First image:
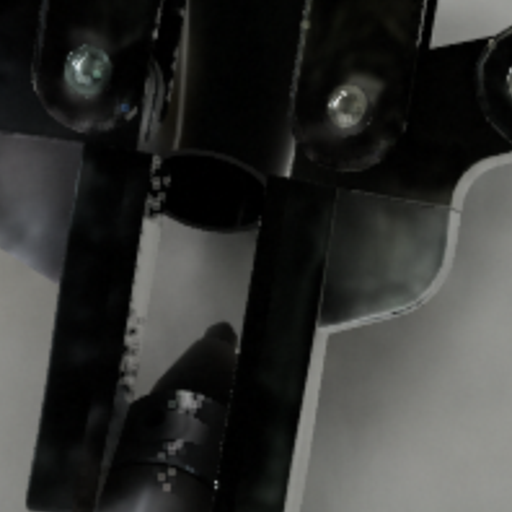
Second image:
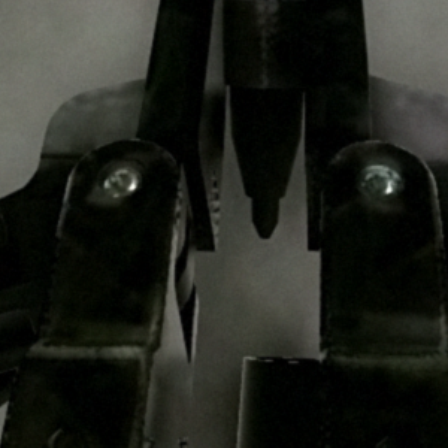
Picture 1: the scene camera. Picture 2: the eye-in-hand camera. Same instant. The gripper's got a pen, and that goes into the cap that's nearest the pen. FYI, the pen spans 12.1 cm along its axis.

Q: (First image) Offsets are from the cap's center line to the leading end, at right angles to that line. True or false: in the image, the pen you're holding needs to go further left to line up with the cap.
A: True
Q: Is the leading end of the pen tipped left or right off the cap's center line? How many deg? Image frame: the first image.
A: 3 degrees right
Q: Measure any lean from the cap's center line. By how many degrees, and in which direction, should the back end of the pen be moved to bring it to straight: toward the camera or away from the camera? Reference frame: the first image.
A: 22°, away from the camera
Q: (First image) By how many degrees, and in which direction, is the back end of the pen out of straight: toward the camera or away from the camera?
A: 22°, toward the camera
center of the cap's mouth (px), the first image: (208, 191)
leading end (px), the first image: (225, 325)
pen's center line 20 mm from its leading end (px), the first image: (189, 431)
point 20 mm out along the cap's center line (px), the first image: (170, 343)
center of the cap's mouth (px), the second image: (298, 360)
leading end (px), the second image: (264, 239)
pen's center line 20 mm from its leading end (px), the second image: (266, 105)
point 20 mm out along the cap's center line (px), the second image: (301, 217)
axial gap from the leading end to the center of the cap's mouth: 17 mm
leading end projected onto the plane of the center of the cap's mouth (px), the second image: (261, 358)
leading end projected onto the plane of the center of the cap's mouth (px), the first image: (255, 199)
